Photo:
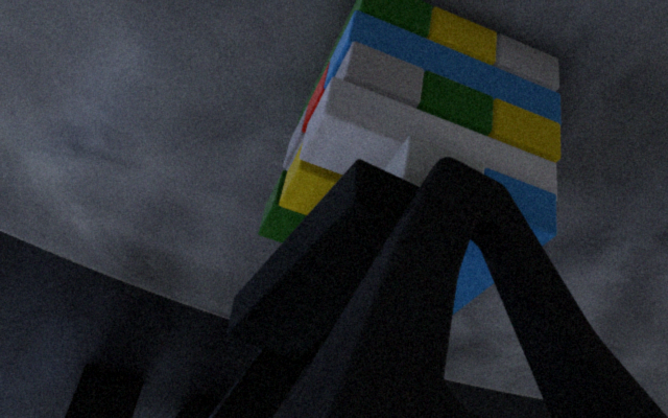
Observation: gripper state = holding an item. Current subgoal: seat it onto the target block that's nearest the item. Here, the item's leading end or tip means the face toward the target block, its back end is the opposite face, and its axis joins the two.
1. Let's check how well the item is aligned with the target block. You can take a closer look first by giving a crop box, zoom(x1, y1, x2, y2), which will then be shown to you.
zoom(150, 0, 510, 360)
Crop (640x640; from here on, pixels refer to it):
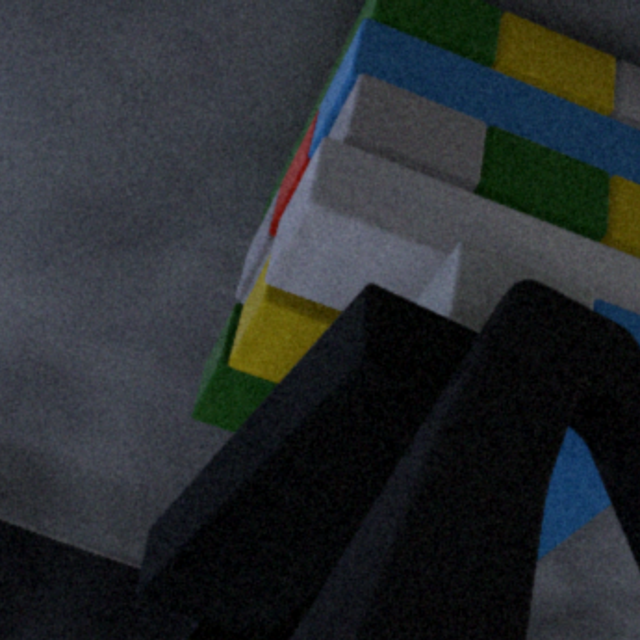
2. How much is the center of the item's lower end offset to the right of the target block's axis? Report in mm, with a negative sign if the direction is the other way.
3.0
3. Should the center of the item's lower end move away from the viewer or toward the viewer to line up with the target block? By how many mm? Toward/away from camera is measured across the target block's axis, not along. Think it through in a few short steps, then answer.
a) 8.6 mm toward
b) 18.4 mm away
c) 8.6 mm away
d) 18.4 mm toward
Leading end at (308, 445), target block at (302, 355)
Gap along the axis ≈ 17.7 mm
Pushed straight on, it lands at (334, 319)
Its miss has a component of 41.7 px toward the viewer
Scale that way ≈ 4.83 px/mm
Offset = 41.7 / 4.83 = 8.6 mm
So: c
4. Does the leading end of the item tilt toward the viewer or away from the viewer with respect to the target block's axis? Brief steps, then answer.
If it were straight, the item would be seen about 59° from end-on
It's seen about 52° from end-on
Its back end leans 59 - 52 = 7° toward the viewer, so its leading end points away from the viewer
So: away
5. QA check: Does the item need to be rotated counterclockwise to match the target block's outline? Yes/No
Yes
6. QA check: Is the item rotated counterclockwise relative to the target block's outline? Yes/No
No
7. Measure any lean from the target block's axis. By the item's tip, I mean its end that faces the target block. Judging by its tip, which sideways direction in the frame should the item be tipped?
Right
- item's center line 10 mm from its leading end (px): (302, 520)
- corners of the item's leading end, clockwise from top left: (369, 278), (508, 343), (264, 570), (147, 528)
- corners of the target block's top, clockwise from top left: (262, 297), (386, 341), (338, 407), (223, 368)
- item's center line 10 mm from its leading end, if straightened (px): (292, 525)
